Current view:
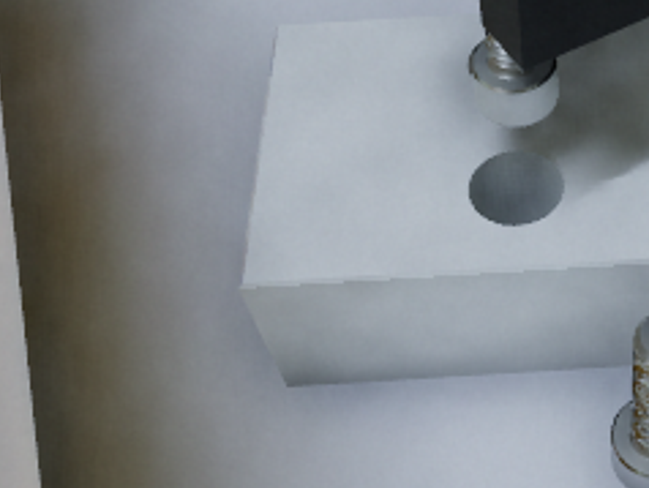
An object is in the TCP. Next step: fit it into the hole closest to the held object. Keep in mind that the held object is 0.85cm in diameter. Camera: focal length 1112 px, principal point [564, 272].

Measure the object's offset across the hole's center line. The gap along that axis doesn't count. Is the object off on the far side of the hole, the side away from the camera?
Yes

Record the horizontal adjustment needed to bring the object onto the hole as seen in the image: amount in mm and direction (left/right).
1 mm left
